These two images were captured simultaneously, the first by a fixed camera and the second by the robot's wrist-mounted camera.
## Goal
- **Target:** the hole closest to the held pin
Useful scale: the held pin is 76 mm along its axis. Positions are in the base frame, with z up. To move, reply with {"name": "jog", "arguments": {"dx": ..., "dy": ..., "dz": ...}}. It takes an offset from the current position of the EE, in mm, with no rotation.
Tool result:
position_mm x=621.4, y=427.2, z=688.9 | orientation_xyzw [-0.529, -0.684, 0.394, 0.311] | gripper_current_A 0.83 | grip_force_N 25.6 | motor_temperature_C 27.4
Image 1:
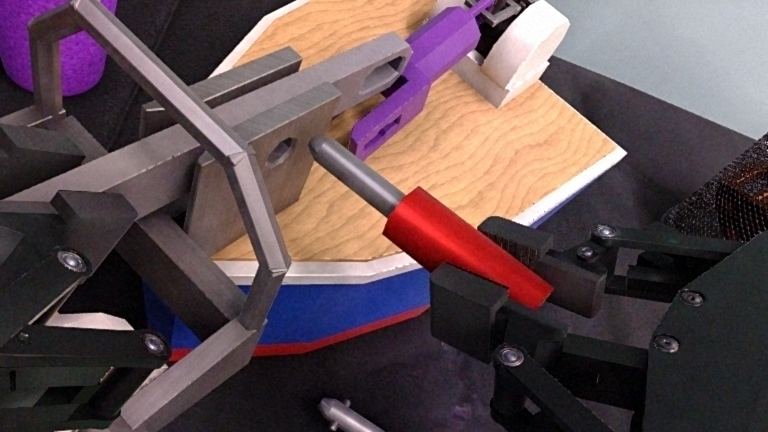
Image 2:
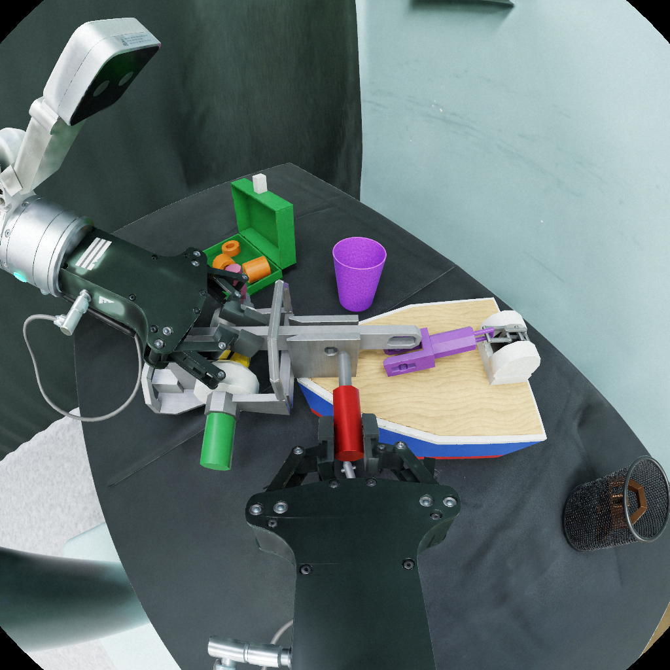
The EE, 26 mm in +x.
{"name": "jog", "arguments": {"dx": 26.0, "dy": 0.0, "dz": 0.0}}
